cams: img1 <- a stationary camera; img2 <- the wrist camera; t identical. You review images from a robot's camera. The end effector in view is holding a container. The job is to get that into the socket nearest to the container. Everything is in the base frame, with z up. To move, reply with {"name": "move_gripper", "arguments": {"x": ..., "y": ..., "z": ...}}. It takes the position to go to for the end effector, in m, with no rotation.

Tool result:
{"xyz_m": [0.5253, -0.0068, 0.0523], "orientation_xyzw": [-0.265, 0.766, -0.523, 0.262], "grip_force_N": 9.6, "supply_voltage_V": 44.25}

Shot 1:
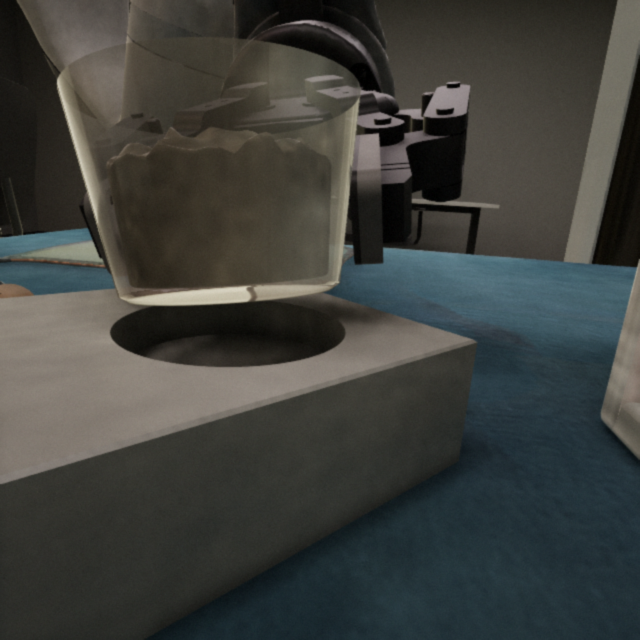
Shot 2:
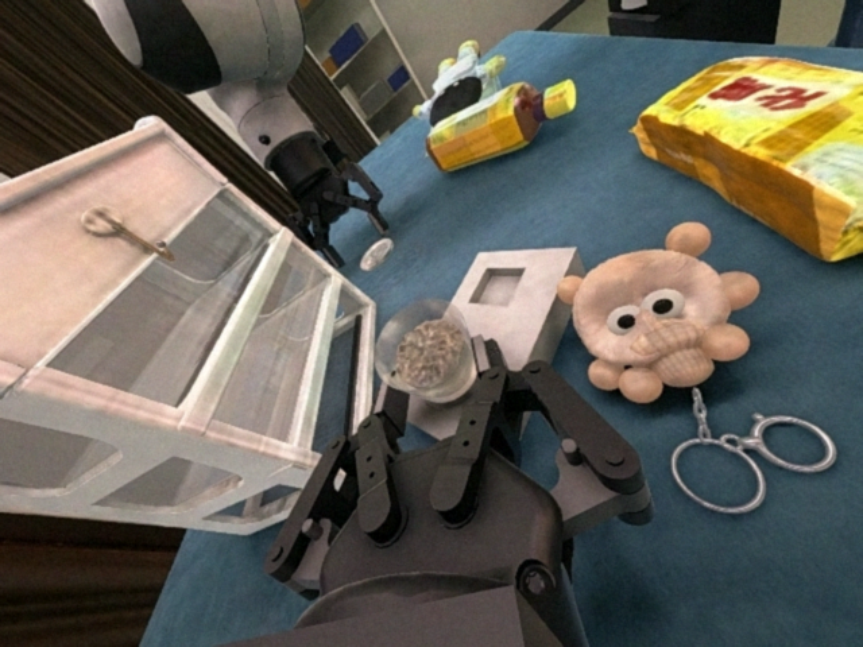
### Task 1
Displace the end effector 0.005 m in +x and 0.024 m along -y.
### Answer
{"name": "move_gripper", "arguments": {"x": 0.5303, "y": -0.0308, "z": 0.0523}}
